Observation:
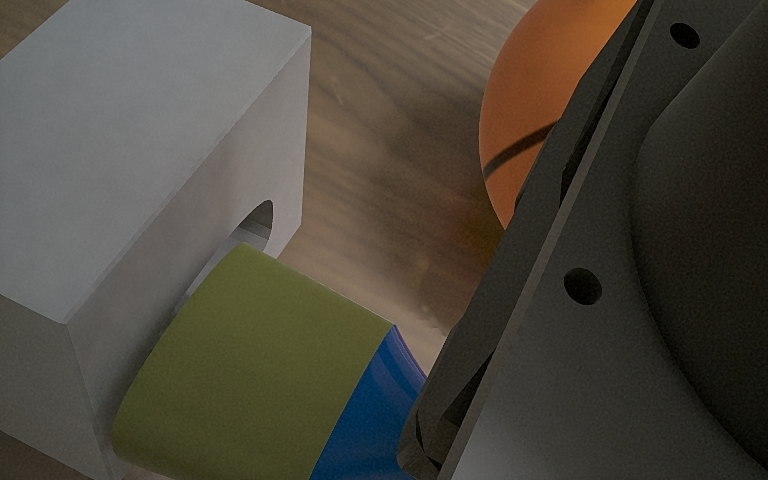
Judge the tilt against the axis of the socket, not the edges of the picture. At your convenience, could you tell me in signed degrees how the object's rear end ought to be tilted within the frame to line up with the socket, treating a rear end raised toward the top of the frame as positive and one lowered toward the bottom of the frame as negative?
-2°
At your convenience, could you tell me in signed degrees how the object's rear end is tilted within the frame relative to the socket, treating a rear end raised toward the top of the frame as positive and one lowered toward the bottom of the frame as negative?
+2°
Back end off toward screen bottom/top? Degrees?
Toward screen top, 2°
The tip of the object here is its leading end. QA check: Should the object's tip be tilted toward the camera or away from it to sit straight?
The tip should be tilted 2° toward the camera.
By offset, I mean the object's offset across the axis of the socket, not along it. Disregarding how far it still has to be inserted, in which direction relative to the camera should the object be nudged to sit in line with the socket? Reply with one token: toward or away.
away
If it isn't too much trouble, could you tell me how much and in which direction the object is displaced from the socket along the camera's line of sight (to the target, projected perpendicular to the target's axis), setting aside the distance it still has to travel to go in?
14.1 mm toward the camera
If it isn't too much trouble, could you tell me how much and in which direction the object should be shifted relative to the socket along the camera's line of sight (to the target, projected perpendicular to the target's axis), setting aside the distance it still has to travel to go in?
14.1 mm away from the camera
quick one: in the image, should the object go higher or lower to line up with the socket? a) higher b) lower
a
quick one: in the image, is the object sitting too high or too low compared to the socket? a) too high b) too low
b
